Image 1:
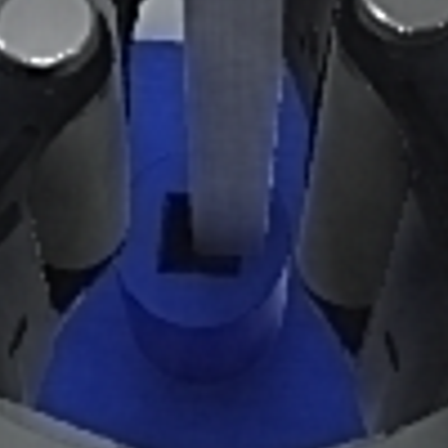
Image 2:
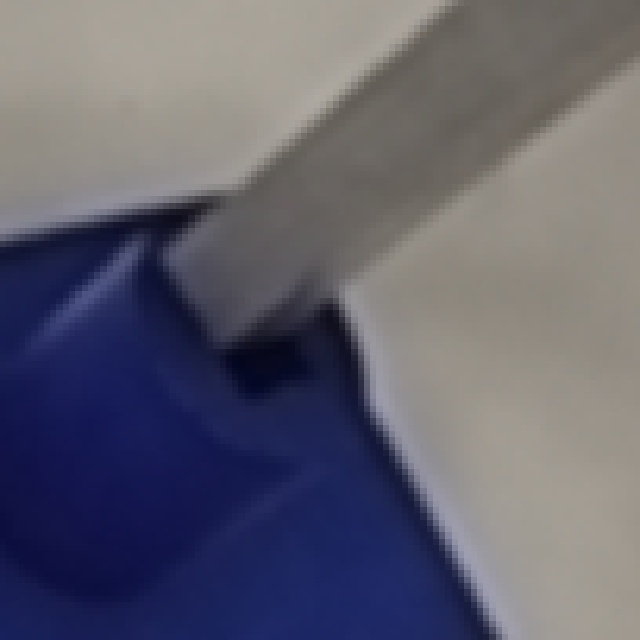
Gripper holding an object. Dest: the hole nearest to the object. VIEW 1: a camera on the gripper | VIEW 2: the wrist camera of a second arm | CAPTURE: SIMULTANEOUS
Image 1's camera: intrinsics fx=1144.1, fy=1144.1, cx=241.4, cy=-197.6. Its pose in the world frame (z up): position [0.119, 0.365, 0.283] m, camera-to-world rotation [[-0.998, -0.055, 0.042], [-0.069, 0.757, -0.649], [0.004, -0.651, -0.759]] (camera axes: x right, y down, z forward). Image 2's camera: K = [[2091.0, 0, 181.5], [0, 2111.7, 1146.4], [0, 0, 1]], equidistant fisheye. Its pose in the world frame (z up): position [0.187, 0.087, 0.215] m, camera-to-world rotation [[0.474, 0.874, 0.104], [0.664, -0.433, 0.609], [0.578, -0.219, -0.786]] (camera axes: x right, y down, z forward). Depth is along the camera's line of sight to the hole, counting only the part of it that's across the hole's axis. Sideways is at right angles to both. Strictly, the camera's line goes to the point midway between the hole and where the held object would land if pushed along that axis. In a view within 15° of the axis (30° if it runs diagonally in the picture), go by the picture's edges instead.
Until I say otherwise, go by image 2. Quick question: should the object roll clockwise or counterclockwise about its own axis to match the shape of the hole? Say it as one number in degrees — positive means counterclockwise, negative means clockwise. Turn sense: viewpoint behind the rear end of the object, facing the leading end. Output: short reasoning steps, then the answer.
Across its leading end, its midline runs from (194, 248) to (253, 343)
Matched to the hole, that would run from (195, 248) to (252, 344)
So it's rolled about 1° counterclockwise
Final answer: -1
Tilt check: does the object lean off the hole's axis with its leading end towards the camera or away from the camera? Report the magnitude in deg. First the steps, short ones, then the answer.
If it were straight, the object would be seen about 51° from end-on
It's seen about 53° from end-on
Its rear end leans 53 - 51 = 2° away from the camera, so its leading end points towards the camera
Final answer: towards, 2 deg
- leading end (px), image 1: (229, 219)
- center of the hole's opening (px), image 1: (201, 233)
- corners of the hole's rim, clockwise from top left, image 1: (167, 194), (240, 198), (236, 274), (159, 269)
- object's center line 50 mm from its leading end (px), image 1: (232, 117)
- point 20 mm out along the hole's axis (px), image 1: (198, 194)
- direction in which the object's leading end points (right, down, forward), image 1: [-0.02, 0.63, 0.78]
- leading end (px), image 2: (224, 295)
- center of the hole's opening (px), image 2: (256, 334)
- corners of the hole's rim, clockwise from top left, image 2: (184, 292), (264, 272), (324, 375), (246, 399)
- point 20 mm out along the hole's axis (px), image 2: (360, 250)
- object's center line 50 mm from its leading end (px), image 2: (508, 59)
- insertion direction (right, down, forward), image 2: [-0.58, 0.22, 0.79]
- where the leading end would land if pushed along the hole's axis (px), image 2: (219, 299)
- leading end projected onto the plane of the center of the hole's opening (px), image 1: (229, 221)
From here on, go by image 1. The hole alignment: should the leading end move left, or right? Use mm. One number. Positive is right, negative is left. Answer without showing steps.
-5.8
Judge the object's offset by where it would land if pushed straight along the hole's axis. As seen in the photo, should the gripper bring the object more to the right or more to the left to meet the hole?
It should bring it more to the left.
